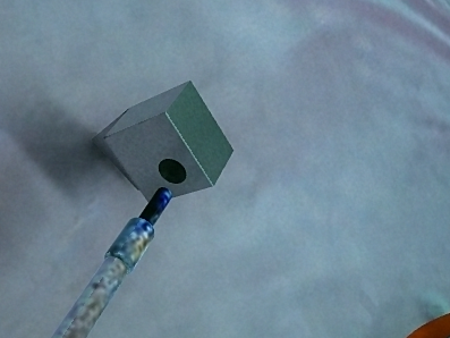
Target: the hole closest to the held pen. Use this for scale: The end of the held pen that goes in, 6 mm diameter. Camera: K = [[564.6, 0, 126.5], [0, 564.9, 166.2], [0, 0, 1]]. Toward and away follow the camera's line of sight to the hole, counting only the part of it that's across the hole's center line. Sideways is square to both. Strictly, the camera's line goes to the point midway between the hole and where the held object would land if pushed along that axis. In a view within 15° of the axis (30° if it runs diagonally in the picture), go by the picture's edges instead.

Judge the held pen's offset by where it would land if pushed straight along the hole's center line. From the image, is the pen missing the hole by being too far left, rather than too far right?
No

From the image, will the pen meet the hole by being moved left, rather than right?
Yes

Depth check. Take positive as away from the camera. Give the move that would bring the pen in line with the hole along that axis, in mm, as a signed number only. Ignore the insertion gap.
-3

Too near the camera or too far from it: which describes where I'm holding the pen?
Too far from it.

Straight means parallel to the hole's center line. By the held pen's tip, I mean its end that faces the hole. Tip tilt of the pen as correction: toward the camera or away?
As correction, the tip should be tilted 1.9° away from the camera.

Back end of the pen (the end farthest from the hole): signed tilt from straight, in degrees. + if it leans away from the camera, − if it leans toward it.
1.9°

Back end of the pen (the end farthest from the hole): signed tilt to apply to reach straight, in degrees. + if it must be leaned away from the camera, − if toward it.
-1.9°
